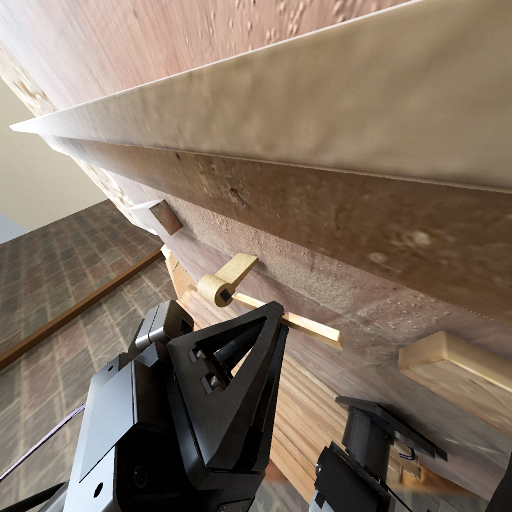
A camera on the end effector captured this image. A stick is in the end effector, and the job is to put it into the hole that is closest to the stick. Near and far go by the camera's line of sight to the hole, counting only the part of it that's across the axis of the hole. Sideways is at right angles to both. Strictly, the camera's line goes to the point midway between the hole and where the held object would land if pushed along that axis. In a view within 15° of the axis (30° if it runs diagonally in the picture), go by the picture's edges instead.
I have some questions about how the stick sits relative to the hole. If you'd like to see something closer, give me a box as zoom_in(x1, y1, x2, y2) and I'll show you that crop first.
zoom_in(180, 250, 280, 350)
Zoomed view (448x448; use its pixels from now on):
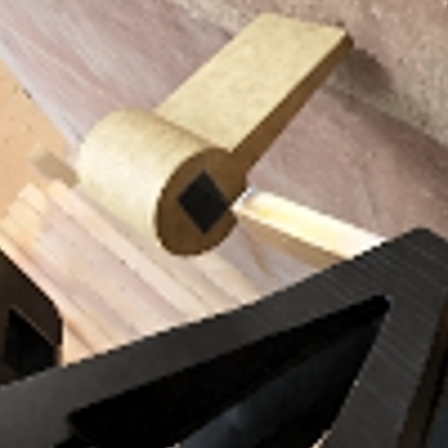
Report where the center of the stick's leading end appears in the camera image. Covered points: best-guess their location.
(249, 212)
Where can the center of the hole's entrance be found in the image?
(204, 202)
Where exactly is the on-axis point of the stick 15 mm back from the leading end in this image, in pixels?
(294, 230)
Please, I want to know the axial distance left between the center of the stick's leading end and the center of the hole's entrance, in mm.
14.1 mm
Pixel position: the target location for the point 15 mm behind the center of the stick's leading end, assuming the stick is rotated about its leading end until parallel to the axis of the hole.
(292, 236)
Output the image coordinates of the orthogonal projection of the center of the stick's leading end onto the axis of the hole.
(239, 223)
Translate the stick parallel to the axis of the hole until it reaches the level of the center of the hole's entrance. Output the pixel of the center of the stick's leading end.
(214, 192)
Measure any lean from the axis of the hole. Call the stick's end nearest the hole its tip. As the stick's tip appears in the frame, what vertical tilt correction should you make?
Tip tilted up
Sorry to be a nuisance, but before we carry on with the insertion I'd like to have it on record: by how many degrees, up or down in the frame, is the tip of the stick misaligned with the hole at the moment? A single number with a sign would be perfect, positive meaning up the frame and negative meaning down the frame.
-5°
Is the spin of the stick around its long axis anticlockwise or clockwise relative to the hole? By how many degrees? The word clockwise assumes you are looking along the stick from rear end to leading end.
Unclear from this view: probably between 14° clockwise and 15° anticlockwise. I'd look again from closer, or from another side.
